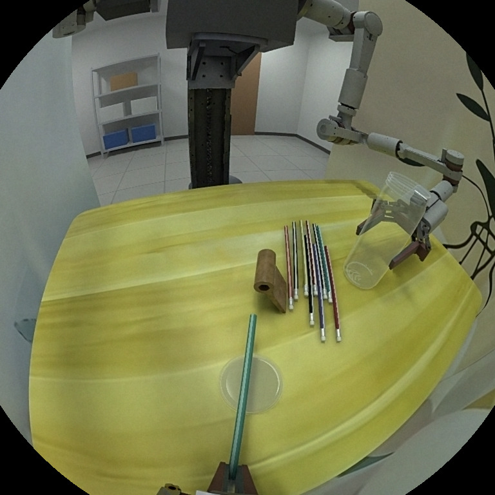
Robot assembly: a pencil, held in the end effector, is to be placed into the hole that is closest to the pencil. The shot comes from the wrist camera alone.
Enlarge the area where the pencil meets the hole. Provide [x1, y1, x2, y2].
[200, 250, 300, 350]
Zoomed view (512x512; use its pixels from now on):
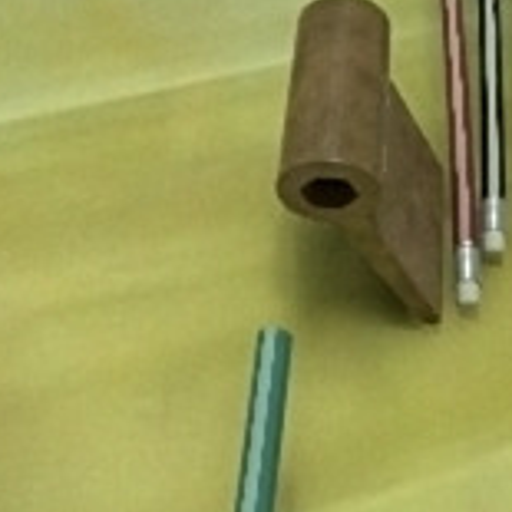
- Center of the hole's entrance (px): [329, 193]
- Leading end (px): [275, 335]
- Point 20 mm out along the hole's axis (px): [321, 271]
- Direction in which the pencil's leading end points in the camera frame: [0.11, -0.64, 0.76]
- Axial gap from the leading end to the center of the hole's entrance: 31.9 mm
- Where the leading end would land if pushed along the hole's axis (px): [291, 210]
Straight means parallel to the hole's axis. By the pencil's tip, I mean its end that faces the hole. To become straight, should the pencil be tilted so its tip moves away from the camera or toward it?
It should be tilted so its tip moves toward the camera.
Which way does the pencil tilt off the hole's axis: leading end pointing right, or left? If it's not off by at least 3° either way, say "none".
none
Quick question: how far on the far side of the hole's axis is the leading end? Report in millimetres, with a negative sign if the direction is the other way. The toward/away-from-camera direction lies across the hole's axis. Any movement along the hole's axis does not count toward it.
8.3
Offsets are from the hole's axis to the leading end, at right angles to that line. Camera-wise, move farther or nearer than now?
Nearer
